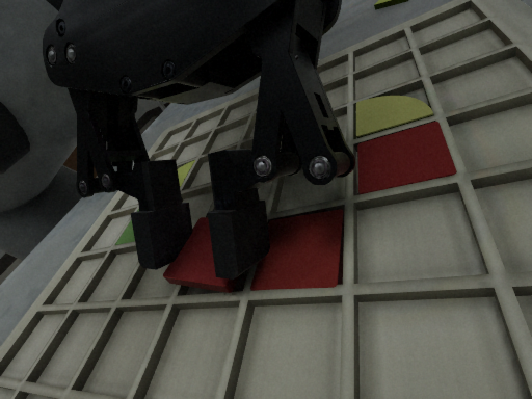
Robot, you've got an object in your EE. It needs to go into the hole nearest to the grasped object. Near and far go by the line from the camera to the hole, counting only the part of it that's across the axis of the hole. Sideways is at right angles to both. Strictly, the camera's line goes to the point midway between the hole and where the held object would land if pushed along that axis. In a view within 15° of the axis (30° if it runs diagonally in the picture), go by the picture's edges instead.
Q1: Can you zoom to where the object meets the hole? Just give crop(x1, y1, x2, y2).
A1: crop(150, 200, 290, 340)
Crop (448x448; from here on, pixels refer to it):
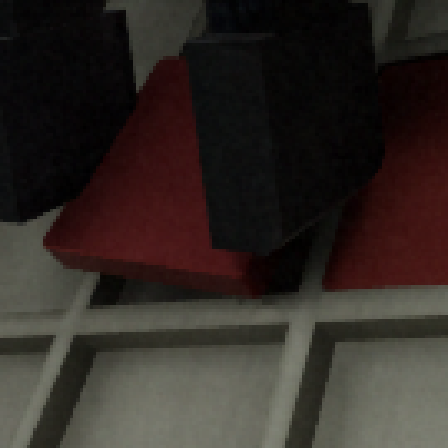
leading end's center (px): (212, 172)
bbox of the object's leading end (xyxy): [58, 77, 361, 300]
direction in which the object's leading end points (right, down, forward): [0.36, 0.71, 0.60]
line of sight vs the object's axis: 49.4 deg
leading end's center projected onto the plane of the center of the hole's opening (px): (225, 185)

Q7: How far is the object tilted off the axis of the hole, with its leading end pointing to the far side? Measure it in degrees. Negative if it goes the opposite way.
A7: +4.0

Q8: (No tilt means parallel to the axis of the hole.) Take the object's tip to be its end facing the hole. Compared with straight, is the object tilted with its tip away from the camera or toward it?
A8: It's tilted with its tip away from the camera.

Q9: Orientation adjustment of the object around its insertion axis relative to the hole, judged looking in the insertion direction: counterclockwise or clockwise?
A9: counterclockwise

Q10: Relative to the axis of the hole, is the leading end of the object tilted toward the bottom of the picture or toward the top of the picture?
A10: down
